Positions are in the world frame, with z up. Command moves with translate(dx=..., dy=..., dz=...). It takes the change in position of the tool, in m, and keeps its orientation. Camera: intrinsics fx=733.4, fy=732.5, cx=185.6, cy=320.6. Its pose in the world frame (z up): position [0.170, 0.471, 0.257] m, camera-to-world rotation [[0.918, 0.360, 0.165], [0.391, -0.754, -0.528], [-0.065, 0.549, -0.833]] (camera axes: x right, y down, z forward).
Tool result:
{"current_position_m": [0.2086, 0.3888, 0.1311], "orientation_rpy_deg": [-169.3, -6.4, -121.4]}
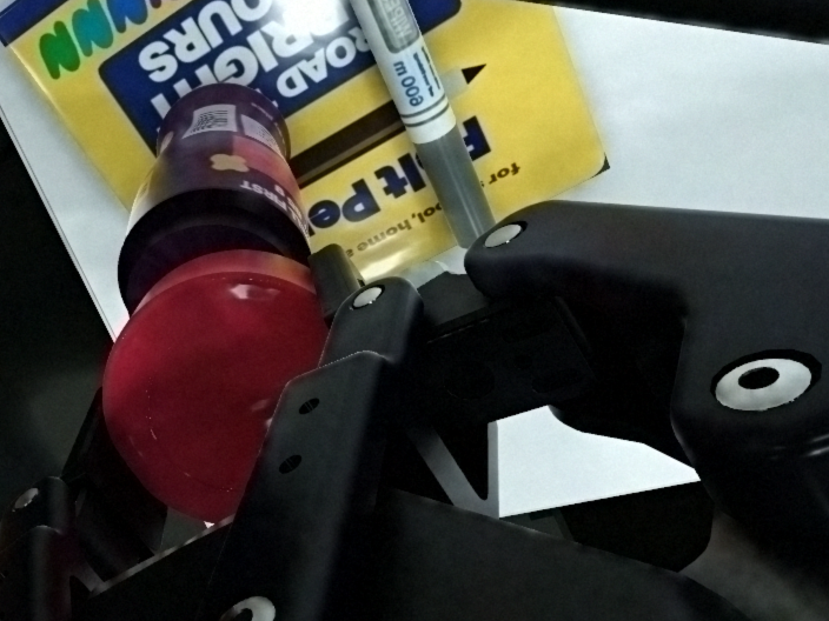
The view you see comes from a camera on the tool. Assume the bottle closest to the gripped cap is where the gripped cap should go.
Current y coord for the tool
0.3888 m
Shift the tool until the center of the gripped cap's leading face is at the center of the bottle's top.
translate(dx=-0.0051, dy=-0.0054, dz=-0.0293)
